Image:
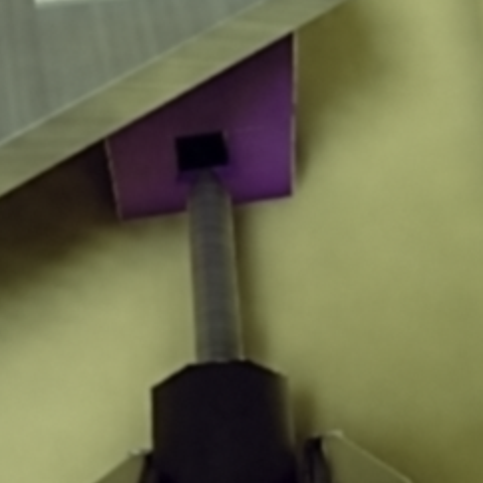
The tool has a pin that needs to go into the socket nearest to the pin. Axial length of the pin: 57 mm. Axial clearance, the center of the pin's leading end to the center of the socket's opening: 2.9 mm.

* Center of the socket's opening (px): [202, 155]
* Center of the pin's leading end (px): [206, 172]
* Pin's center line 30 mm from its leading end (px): [221, 398]
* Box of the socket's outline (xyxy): [174, 133, 230, 176]
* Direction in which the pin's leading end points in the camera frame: [-0.08, -0.84, 0.54]
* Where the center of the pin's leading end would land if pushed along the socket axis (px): [203, 154]
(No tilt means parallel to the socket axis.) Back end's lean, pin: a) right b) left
b
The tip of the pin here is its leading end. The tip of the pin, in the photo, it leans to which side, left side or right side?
right
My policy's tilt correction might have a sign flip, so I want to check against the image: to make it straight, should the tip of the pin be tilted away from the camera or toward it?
The tip should be tilted away from the camera.
